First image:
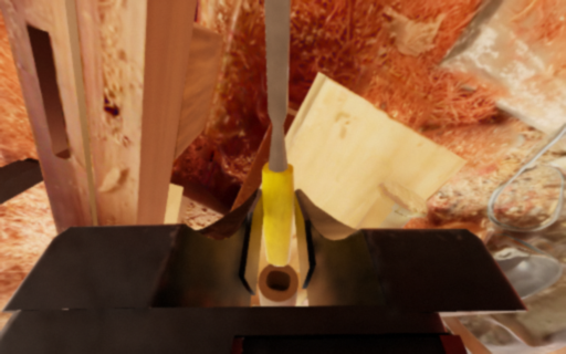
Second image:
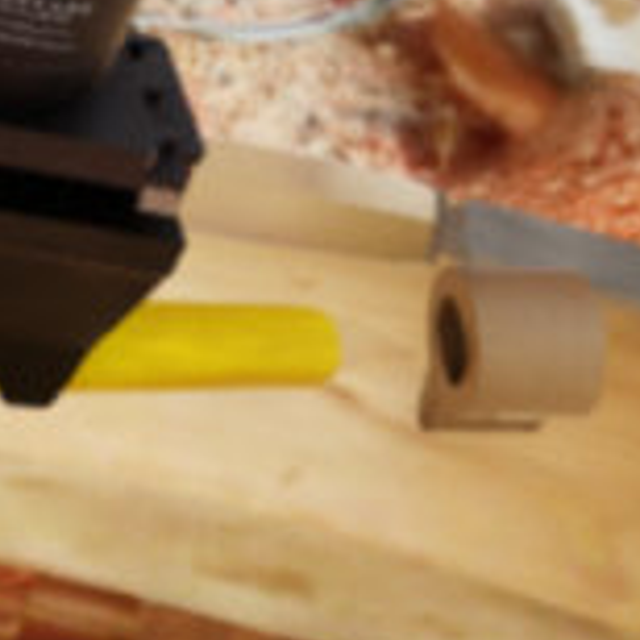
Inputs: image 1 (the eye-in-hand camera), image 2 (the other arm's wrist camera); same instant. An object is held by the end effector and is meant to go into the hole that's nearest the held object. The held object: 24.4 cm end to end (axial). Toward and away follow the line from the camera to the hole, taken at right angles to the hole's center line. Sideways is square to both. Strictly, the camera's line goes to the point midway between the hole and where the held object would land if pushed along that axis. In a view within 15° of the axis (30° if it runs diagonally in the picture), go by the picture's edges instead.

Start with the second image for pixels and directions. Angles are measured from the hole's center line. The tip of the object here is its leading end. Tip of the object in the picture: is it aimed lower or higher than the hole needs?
lower
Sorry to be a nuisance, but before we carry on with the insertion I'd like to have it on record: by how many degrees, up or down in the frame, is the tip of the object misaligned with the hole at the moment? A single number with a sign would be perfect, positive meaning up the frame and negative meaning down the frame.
-3°
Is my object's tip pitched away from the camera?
Yes.
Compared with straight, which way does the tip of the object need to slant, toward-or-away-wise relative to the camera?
Toward the camera
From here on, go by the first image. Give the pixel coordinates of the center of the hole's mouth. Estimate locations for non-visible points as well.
(278, 280)
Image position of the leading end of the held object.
(278, 260)
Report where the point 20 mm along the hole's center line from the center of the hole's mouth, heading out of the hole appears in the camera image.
(278, 269)
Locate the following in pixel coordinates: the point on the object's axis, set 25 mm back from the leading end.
(278, 245)
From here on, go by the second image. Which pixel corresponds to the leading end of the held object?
(335, 348)
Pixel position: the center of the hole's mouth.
(451, 340)
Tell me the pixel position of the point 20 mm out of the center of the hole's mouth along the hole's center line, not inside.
(381, 340)
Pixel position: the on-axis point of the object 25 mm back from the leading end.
(245, 346)
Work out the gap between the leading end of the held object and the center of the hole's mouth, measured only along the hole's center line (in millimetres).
33
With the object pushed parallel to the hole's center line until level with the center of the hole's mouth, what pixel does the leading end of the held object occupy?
(450, 347)
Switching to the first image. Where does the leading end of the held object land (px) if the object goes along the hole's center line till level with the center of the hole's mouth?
(278, 278)
